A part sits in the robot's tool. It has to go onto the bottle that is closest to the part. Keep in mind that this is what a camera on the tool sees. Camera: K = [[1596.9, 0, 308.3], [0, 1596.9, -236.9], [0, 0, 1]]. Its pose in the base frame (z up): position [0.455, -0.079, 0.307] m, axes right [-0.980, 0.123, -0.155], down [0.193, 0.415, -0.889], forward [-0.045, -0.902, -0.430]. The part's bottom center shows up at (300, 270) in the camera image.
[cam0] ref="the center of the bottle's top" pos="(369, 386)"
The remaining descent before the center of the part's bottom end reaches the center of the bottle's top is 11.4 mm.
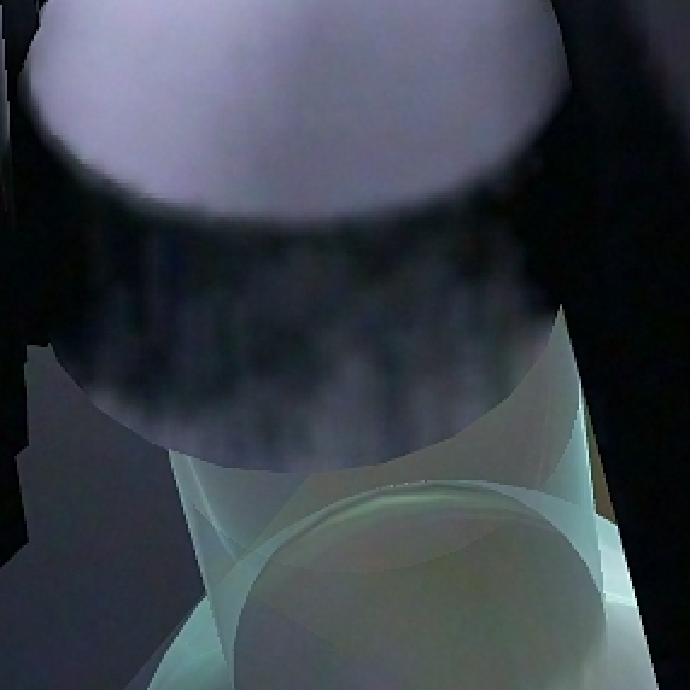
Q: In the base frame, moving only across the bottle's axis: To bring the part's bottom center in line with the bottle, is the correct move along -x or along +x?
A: -x
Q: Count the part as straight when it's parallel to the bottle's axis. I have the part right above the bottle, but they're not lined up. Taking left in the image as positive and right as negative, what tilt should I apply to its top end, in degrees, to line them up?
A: 8°
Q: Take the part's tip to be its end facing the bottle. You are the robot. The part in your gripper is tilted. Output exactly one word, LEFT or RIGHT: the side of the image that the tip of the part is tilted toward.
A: LEFT
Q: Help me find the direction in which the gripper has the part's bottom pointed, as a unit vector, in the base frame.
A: [0.14, -0.03, -0.99]
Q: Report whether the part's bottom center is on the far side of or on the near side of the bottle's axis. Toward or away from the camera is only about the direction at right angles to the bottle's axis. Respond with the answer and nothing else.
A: Near side
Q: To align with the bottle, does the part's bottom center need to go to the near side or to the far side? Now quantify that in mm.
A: Far side, 2.8 mm
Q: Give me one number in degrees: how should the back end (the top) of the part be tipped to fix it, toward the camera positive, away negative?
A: -2°
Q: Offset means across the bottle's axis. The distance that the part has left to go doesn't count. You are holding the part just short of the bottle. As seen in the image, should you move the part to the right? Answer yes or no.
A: Yes
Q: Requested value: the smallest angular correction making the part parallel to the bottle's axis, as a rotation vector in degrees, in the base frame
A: [2, 8, 0]
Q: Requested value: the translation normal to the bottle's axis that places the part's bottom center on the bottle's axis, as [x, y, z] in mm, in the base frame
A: [-2.2, -2.8, 0.0]
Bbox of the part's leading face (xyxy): [40, 105, 561, 491]
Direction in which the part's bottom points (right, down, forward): [0.01, 0.90, 0.44]
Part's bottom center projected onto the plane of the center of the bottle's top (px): (335, 437)
